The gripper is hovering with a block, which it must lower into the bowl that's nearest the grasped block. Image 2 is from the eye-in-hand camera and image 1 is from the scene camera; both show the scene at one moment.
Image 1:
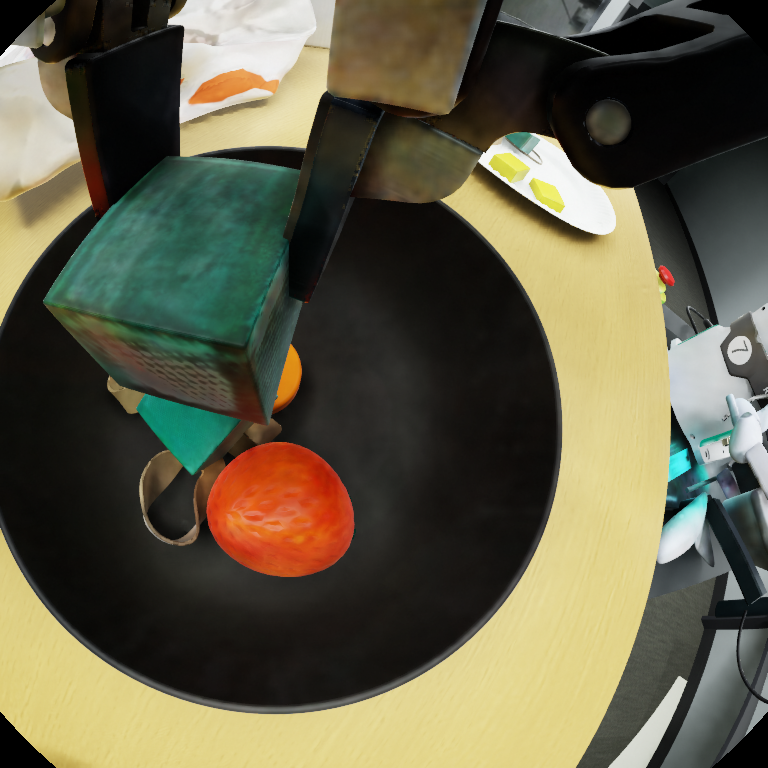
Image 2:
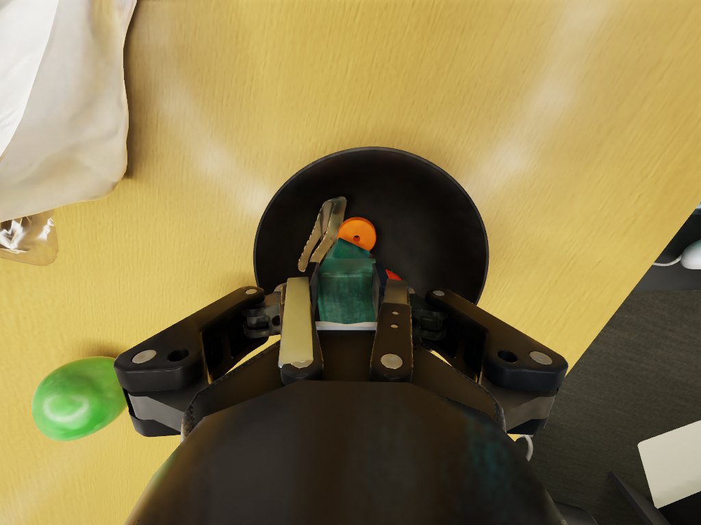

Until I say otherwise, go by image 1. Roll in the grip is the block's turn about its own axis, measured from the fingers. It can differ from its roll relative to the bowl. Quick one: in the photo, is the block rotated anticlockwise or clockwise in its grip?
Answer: It's rotated anticlockwise in its grip.
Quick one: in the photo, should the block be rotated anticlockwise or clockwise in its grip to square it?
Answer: It should be rotated clockwise in its grip.
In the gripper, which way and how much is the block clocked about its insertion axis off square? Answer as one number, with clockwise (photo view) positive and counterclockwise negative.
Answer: -5.0°
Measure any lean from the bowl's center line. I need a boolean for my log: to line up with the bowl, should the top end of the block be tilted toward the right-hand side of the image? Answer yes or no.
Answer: yes
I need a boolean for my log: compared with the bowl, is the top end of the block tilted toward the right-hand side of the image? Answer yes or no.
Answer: no
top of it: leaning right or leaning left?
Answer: left
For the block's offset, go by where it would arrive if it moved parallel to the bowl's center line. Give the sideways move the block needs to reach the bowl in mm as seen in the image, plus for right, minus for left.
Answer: +12.4 mm
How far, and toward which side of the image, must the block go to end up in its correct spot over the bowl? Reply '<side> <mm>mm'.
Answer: right 12.4mm
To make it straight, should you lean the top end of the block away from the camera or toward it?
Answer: toward
